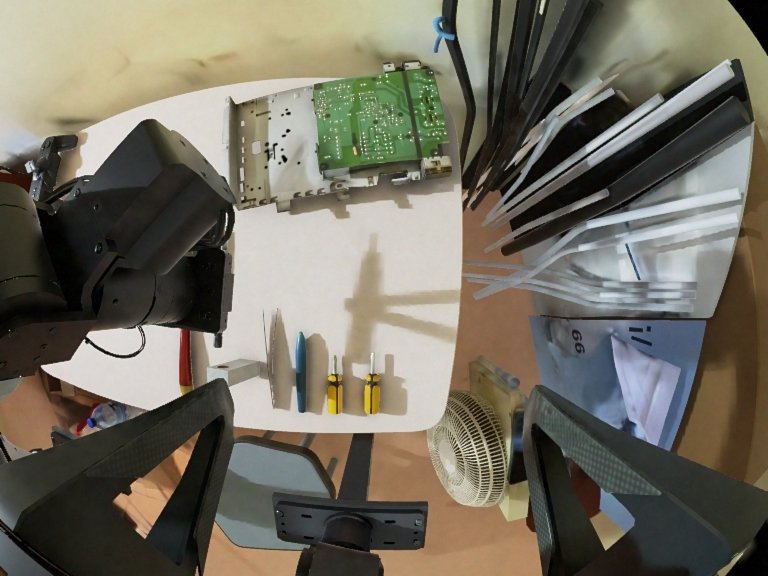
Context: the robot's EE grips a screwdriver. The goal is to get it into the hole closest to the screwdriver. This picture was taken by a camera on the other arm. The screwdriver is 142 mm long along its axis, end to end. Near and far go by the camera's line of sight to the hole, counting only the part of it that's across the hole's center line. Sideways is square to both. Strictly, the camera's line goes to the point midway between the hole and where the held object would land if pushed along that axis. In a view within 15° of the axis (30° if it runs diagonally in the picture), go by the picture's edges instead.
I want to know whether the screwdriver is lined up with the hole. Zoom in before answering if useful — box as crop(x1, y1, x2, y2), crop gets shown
crop(180, 310, 280, 410)
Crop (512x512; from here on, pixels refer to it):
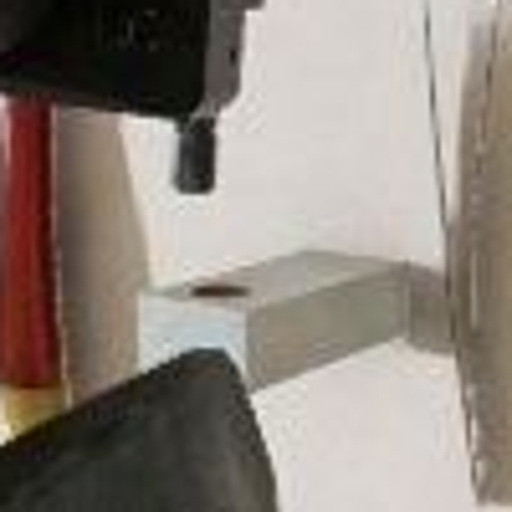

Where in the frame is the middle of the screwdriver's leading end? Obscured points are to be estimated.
(193, 191)

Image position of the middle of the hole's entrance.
(222, 291)

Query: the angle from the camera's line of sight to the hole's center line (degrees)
78

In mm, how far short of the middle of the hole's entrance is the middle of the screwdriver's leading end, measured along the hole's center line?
23.0 mm

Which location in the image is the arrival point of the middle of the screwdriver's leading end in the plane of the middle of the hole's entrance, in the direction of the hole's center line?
(196, 297)

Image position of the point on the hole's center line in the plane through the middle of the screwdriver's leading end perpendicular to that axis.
(219, 186)
